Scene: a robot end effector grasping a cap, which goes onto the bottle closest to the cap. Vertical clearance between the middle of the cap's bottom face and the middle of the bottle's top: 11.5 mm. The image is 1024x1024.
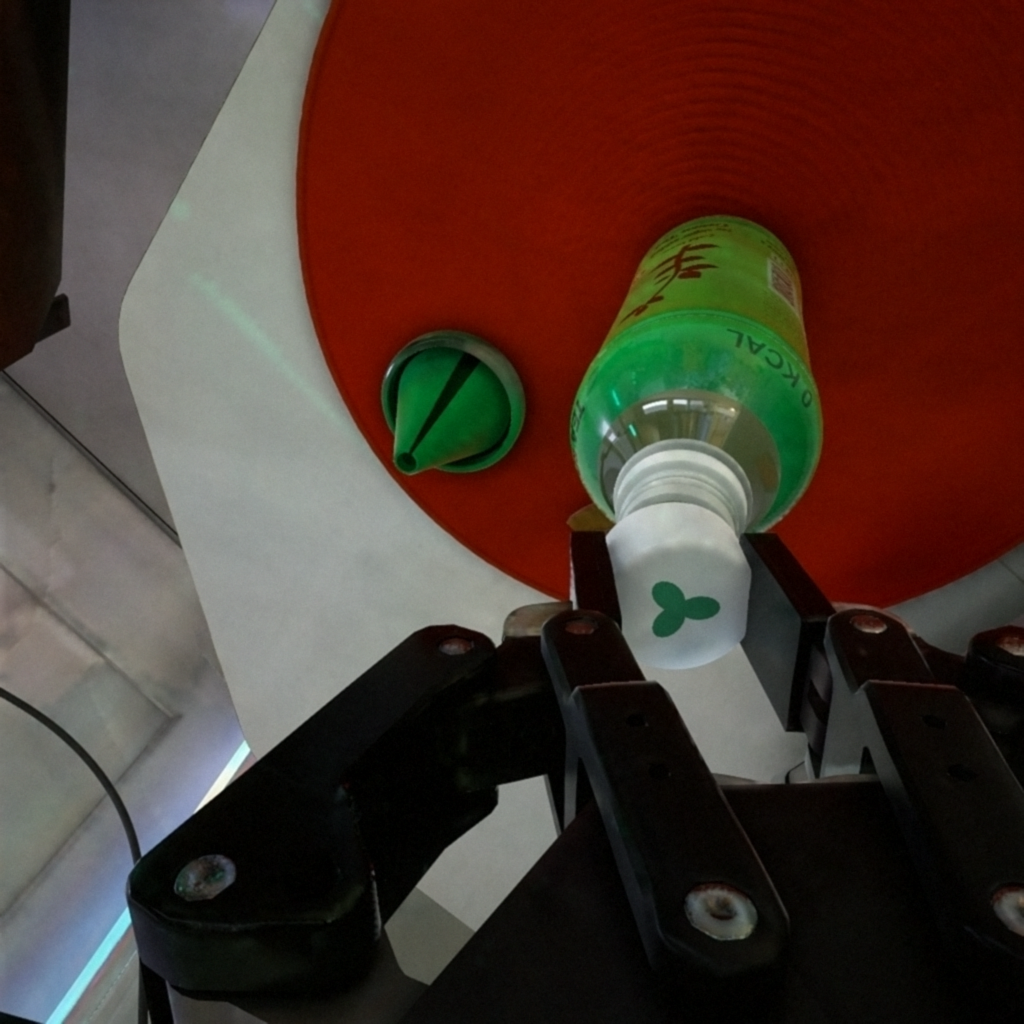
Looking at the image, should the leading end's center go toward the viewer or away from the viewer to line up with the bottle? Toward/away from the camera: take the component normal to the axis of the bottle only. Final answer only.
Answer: Away
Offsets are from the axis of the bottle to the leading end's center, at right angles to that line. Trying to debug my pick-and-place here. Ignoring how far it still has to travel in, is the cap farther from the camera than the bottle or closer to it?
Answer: Closer
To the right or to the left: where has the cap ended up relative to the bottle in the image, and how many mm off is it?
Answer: To the left, 0.8 mm
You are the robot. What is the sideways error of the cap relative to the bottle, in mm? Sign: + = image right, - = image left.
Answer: -0.8 mm
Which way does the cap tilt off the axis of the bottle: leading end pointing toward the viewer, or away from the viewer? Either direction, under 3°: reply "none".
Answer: Away
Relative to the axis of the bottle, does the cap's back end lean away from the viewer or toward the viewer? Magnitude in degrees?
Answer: Toward, 4°
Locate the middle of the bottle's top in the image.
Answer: (675, 543)
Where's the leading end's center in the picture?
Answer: (667, 565)
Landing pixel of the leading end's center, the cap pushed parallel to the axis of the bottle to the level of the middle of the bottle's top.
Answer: (672, 537)
